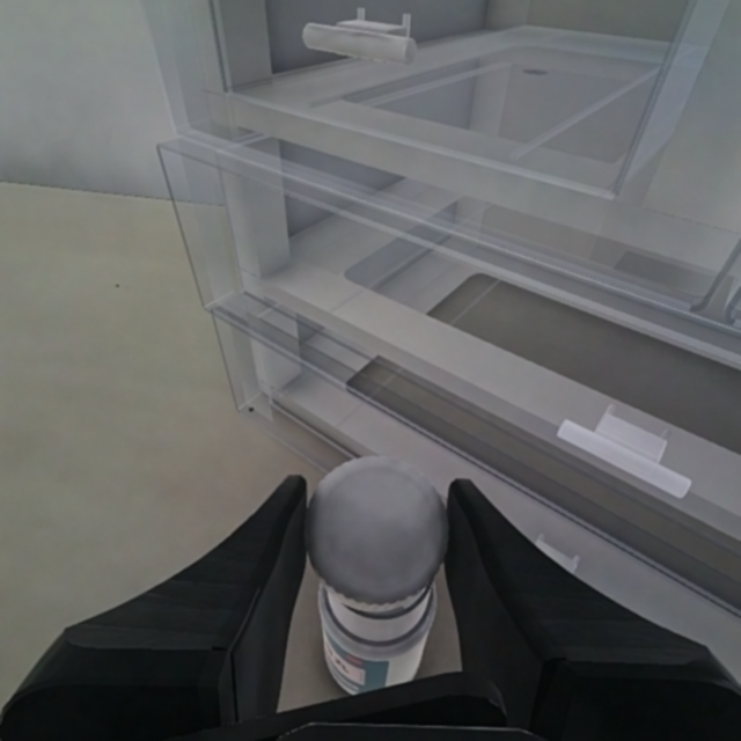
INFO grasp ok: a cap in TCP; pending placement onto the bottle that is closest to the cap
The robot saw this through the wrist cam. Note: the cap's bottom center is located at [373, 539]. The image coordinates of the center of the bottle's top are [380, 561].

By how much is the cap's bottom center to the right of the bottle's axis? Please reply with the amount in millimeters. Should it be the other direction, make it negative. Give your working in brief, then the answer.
Bottom at [373, 539], bottle at [380, 561]
Gap along the axis ≈ 7.1 mm
Pushed straight on, it lands at [372, 552]
Its miss has a component of 8.1 px to the left
Scale that way ≈ 3.53 px/mm
Offset = 8.1 / 3.53 = 2.3 mm
Answer: -2.3

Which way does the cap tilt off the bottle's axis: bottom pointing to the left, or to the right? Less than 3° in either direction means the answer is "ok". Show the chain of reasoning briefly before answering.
Bottom at [373, 539]
10 mm back along its center line: [375, 531]
If it were straight, that would be at [374, 521]
The difference has a component of 1.4 px to the right
At about 3.86 px/mm, that's 1.4 / 3.86 = 0.4 mm
Its tail end leans asin(0.4 / 10) = 2° that way, so its bottom points to the left
Answer: ok

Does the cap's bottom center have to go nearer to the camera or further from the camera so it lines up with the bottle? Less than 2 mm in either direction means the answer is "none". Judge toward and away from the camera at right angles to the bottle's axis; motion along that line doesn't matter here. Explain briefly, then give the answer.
Bottom at [373, 539], bottle at [380, 561]
Gap along the axis ≈ 7.1 mm
Pushed straight on, it lands at [372, 552]
Its miss has a component of 8.8 px further from the camera
Scale that way ≈ 3.41 px/mm
Offset = 8.8 / 3.41 = 2.6 mm
Answer: Nearer

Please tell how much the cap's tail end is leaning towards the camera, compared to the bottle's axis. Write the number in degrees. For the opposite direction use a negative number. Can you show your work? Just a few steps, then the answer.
Bottom at [373, 539]
10 mm back along its center line: [375, 531]
If it were straight, that would be at [374, 521]
The difference has a component of 9.2 px nearer to the camera
At about 3.55 px/mm, that's 9.2 / 3.55 = 2.6 mm
Its tail end leans asin(2.6 / 10) = 15° that way, so its bottom points further from the camera
Answer: 15
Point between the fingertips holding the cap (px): [376, 506]
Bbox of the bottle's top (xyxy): [325, 512, 435, 620]
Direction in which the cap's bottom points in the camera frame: [-0.04, 0.53, 0.85]
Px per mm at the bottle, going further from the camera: 3.5
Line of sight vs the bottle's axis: 25°
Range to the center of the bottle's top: 14.3 cm
